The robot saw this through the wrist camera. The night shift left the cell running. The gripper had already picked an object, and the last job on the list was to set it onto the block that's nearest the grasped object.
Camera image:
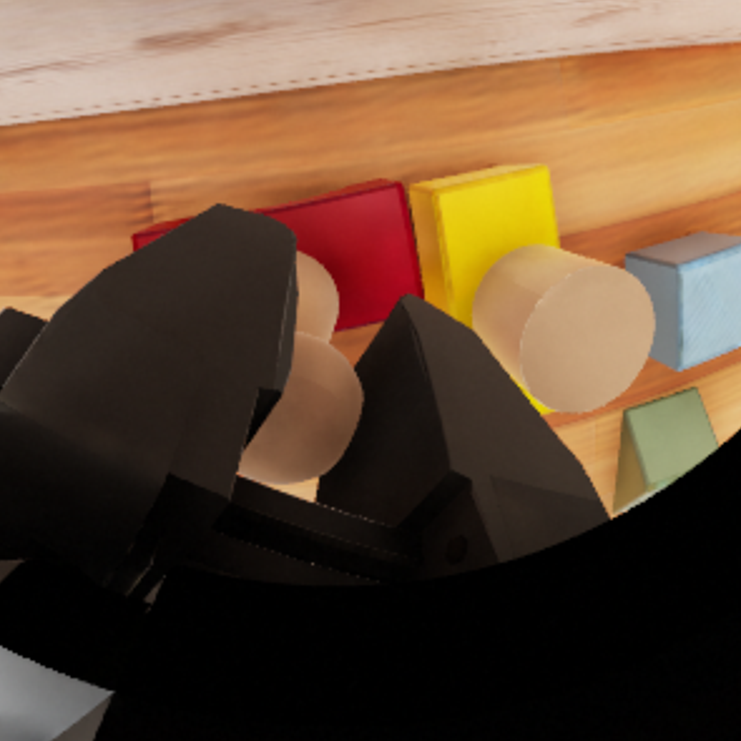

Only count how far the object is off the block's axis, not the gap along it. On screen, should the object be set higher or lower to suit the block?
higher
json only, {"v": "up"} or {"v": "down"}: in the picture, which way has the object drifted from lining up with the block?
{"v": "down"}
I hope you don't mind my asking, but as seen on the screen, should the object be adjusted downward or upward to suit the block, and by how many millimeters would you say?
Upward, 4.8 mm
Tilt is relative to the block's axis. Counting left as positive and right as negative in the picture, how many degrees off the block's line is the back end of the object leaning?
-2°
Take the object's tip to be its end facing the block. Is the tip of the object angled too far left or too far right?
Too far left
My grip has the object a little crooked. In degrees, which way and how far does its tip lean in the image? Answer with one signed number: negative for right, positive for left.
2°
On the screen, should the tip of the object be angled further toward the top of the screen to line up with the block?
No
